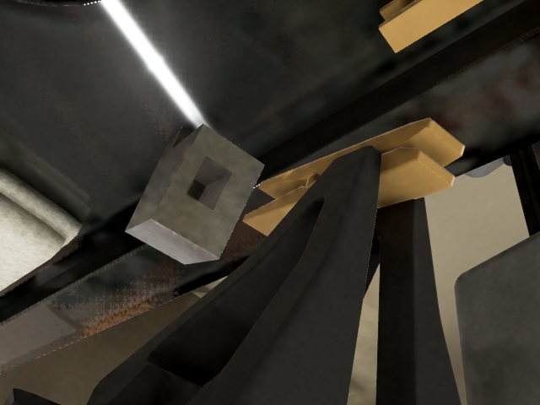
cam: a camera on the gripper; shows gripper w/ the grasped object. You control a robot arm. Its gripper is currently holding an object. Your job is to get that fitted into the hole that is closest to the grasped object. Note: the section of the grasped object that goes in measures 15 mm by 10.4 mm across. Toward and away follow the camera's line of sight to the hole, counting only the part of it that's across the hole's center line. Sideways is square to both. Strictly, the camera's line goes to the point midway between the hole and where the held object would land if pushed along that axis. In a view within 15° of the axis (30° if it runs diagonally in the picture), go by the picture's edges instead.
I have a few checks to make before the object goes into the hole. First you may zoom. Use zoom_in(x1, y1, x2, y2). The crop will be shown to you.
zoom_in(150, 130, 330, 310)
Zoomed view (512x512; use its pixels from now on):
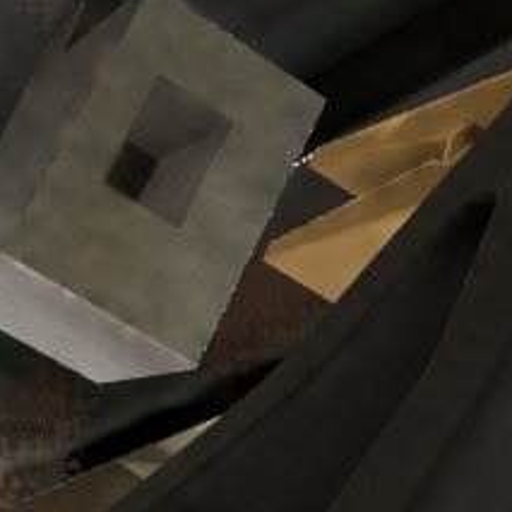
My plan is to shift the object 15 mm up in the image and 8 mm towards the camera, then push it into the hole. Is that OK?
Yes. It's already straight, so go ahead.
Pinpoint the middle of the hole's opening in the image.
(169, 151)
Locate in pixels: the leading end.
(325, 226)
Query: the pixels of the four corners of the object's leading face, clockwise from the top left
(315, 148), (385, 194), (335, 304), (262, 259)
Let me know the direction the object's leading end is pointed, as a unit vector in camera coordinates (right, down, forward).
[-0.45, 0.15, 0.88]
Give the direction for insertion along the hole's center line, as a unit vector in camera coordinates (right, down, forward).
[-0.46, 0.15, 0.88]
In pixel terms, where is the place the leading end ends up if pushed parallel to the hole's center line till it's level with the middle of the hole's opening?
(267, 244)
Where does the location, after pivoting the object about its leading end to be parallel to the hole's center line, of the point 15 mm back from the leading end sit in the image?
(388, 206)
